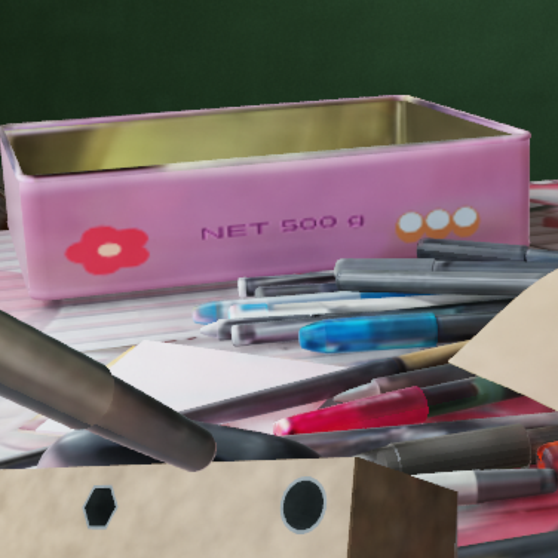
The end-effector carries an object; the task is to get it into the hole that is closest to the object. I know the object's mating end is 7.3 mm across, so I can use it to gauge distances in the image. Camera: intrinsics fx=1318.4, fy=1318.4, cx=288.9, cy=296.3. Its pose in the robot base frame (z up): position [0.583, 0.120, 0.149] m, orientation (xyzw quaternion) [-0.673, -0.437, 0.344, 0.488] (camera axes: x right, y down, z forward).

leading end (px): [201, 452]
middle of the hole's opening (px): [303, 505]
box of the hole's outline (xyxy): [283, 480, 323, 530]
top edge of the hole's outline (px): [310, 480]
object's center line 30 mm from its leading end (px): [65, 385]
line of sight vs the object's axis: 40 deg
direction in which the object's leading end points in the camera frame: [0.53, 0.38, 0.76]
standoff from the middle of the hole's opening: 26.1 mm
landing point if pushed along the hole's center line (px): [307, 485]
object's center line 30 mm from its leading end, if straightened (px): [49, 406]
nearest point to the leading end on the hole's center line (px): [196, 474]

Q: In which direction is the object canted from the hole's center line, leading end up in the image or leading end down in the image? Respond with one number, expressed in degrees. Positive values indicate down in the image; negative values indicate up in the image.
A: +6

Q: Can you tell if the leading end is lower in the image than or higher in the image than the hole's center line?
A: higher

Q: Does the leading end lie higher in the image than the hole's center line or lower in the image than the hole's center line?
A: higher

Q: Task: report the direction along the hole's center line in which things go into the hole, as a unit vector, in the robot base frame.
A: [-0.37, 0.78, -0.51]

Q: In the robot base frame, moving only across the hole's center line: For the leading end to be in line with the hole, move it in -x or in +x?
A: +x

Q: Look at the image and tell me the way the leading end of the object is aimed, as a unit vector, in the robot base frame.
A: [-0.38, 0.71, -0.60]

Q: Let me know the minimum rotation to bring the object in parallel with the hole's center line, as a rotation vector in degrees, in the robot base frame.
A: [6, 1, -2]

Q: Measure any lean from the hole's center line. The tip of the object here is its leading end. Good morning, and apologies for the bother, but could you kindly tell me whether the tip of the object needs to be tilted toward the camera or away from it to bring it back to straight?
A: Toward

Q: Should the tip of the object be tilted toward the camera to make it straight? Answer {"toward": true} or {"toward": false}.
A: {"toward": true}
